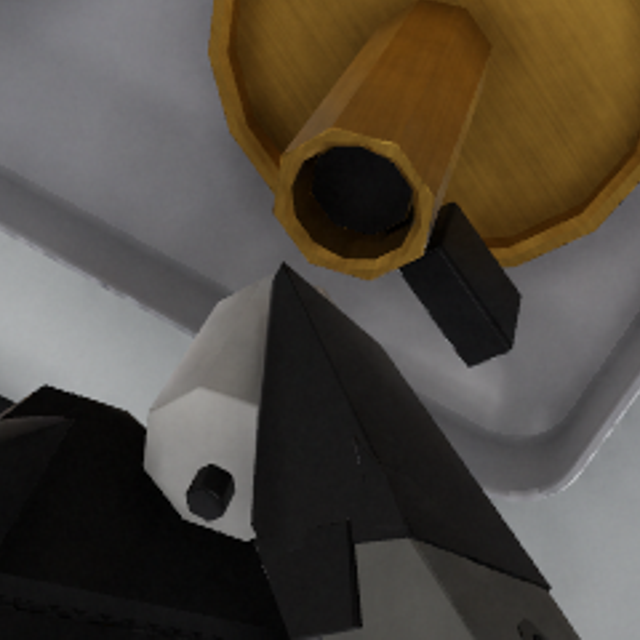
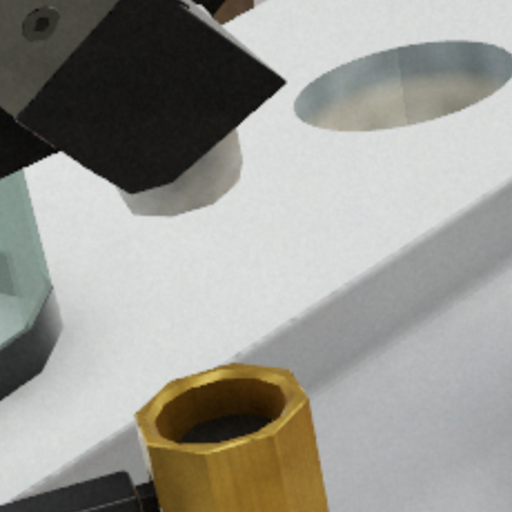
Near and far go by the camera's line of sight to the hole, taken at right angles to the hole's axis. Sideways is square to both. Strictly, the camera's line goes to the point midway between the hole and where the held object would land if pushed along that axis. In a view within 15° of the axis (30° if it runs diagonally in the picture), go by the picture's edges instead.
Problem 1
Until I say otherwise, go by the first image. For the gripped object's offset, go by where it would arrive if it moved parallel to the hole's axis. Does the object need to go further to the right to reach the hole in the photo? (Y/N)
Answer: N
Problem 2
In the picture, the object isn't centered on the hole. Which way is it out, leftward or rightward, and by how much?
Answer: Rightward, 0.7 mm
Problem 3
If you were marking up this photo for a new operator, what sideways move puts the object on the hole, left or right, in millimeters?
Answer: Left, 0.7 mm
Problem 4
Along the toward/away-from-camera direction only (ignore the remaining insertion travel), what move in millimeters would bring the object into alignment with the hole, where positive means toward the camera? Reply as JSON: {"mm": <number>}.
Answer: {"mm": -2.1}
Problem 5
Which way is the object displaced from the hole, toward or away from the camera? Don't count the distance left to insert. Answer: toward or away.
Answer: toward
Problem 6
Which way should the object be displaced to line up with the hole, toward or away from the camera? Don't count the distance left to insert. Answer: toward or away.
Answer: away
